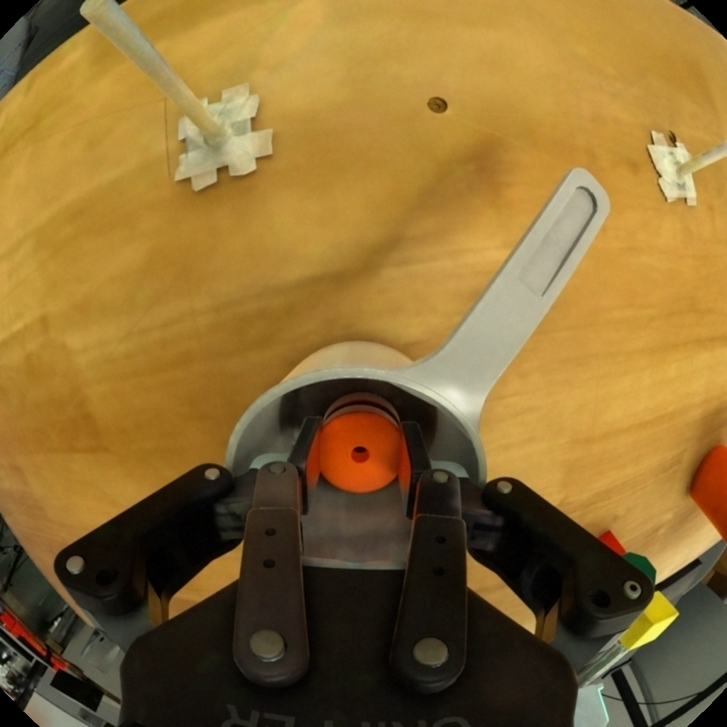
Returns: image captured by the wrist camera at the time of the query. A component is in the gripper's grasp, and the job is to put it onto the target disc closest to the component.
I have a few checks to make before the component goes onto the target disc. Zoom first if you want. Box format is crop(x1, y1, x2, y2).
crop(250, 320, 410, 480)
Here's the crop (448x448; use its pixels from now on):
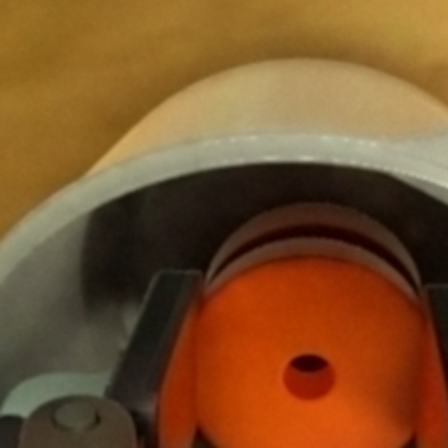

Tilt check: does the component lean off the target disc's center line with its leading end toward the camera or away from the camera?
Away

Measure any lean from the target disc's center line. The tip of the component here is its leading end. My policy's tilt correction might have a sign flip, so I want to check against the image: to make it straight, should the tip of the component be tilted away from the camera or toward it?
The tip should be tilted toward the camera.

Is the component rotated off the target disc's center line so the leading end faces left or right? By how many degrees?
0°

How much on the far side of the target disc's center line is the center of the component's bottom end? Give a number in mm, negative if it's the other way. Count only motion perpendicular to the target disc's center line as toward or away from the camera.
0.0

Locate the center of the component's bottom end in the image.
x=309, y=350

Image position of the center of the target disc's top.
x=311, y=332

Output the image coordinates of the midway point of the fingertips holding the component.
x=310, y=337

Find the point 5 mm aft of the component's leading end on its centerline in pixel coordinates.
x=308, y=363

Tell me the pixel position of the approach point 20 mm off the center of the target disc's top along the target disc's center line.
x=310, y=402

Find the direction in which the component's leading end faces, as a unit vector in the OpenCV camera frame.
[0.00, -0.16, 0.99]

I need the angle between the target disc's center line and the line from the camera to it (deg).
29°

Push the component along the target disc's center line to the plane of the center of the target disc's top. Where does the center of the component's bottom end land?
x=309, y=332

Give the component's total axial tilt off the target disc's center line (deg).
7°
